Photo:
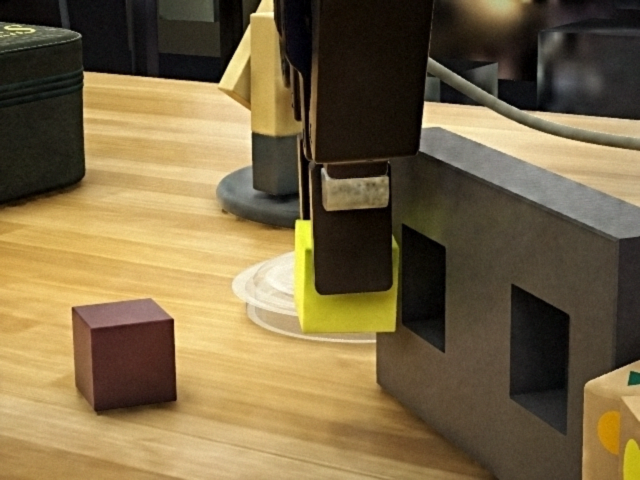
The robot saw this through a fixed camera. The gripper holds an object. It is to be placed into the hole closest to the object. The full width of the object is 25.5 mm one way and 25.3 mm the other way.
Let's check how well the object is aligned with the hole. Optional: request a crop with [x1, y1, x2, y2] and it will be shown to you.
[230, 170, 480, 420]
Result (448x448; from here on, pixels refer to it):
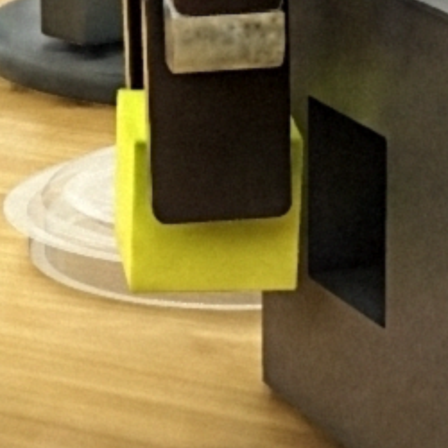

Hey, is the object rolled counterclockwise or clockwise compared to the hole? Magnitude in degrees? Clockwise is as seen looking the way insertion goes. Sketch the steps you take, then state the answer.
Across its leading end, its midline runs from [284, 260] to [291, 111]
Matched to the hole, that would run from [285, 263] to [289, 109]
So it's rolled about 6° clockwise
So: Clockwise, 6 deg

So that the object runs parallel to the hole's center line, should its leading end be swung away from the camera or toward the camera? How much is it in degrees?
Away, 13 deg

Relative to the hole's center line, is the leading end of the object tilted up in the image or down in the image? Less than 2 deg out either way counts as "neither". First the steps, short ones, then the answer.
Leading end at [287, 187]
20 mm back along its center line: [164, 189]
If it were straight, that would be at [171, 200]
The difference has a component of 12.0 px up in the image
At about 6.3 px/mm, that's 12.0 / 6.3 = 1.9 mm
Its rear end leans asin(1.9 / 20) = 5° that way, so its leading end points down in the image
So: Down

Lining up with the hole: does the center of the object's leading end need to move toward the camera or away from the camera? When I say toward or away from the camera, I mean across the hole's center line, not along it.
Toward

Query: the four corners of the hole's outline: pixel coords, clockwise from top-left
[307, 94], [386, 138], [385, 329], [307, 276]

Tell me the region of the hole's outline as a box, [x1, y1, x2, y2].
[307, 94, 386, 329]

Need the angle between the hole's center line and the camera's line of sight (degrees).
67 deg

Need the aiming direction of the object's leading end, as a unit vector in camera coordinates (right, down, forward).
[0.99, -0.01, 0.12]

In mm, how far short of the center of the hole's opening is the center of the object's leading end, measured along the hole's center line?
4.6 mm

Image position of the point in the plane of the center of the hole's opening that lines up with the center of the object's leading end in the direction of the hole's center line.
[314, 184]
